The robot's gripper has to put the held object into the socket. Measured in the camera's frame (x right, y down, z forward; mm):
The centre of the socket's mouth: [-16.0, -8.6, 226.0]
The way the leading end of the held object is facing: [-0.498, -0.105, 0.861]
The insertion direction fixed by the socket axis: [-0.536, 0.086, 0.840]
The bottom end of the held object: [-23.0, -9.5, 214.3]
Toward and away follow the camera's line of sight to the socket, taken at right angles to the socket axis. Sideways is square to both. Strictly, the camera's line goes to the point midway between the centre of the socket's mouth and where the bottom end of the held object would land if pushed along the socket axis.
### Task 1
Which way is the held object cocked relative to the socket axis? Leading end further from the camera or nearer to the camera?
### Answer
Further
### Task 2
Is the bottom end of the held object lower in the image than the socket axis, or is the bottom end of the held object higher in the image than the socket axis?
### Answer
Higher
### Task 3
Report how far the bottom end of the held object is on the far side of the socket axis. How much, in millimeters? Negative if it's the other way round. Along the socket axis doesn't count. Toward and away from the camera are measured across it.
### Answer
-11.8
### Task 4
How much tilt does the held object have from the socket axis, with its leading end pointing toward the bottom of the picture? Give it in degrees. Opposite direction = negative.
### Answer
-10
